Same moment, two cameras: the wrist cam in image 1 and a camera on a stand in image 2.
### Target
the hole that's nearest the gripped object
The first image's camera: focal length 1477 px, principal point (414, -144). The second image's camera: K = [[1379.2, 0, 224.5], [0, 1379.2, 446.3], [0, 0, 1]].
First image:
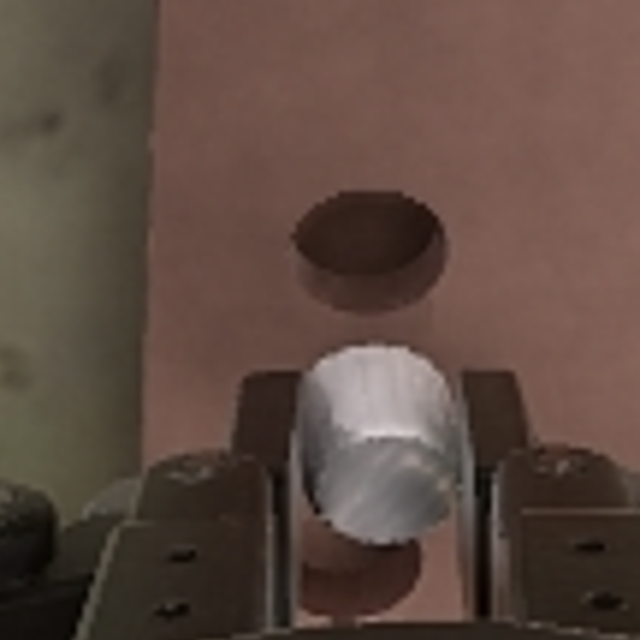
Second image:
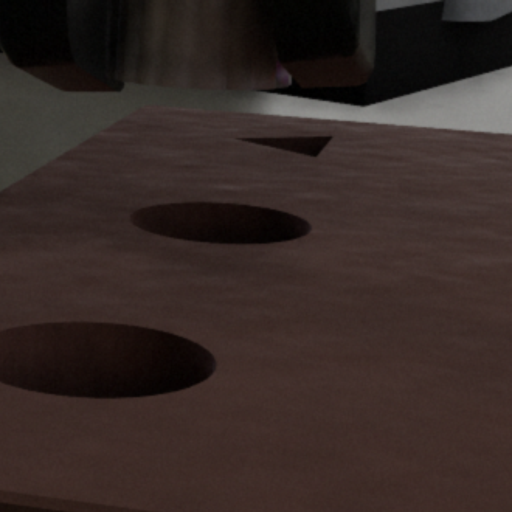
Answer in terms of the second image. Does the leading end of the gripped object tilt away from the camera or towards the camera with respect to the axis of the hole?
Towards
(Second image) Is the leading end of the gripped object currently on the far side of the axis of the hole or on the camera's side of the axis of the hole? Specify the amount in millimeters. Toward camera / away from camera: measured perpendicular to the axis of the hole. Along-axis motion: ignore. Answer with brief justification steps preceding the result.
The second image: leading end at (196, 79), hole at (220, 222)
The first image: leading end at (371, 407), hole at (369, 253)
Let g be the gap along the axis, d the offset away from the second image's camera, and s the offset to the right in the second image
s ≈ -2.9 mm
In the second image it looks 13.9 mm out along the axis: 0.97 g + 0.25 d = 13.9
In the first image it looks 17.3 mm out along the axis: 0.47 g - 0.88 d - 0.01 s = 17.3
Solving: g = 17.0 mm, d = -10.5 mm
So: 10.5 mm to the camera's side
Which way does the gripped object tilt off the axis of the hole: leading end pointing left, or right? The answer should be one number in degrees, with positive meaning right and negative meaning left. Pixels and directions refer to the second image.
0
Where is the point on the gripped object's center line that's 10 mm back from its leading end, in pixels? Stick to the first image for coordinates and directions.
(379, 456)
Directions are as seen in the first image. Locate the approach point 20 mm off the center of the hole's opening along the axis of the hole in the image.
(384, 337)
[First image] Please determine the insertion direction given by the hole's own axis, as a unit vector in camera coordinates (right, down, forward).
[-0.12, -0.23, 0.97]
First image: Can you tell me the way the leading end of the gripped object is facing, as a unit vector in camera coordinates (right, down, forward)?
[-0.11, -0.18, 0.98]
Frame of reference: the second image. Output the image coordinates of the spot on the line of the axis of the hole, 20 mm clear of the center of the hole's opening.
(226, 35)
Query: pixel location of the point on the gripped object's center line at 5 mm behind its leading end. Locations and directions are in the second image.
(198, 26)
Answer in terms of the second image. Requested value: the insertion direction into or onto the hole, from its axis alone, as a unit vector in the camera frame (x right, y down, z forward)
[-0.04, 0.91, 0.41]
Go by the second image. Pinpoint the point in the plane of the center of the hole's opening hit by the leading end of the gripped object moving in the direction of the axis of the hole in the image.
(191, 246)
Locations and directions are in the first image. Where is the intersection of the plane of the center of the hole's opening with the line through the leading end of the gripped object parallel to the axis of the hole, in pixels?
(360, 329)
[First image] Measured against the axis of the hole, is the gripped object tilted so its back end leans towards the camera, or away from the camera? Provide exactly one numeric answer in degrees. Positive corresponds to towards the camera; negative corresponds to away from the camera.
2
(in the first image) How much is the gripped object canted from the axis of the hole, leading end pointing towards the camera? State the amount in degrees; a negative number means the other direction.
-2
